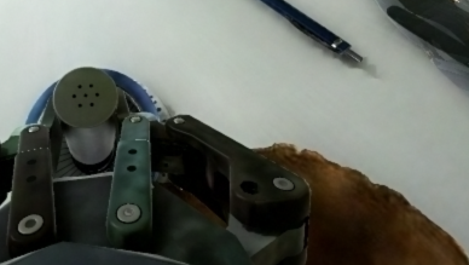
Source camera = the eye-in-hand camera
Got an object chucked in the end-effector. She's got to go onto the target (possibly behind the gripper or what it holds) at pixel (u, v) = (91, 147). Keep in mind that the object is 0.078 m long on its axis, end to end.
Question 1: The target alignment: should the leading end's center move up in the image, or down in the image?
down
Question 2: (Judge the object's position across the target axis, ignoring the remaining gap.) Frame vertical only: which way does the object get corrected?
Toward the bottom
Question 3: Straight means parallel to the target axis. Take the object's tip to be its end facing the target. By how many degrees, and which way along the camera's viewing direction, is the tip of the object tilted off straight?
8° away from the camera
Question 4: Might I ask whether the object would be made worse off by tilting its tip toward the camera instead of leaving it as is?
No
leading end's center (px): (91, 139)
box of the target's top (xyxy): [70, 125, 112, 171]
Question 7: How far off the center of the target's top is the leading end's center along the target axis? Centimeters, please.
Hard to tell from this far: probably 0.00 to 1.20 cm. A closer look would settle it.
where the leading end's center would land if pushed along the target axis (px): (93, 140)
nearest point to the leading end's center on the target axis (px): (89, 147)
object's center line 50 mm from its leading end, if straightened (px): (68, 127)
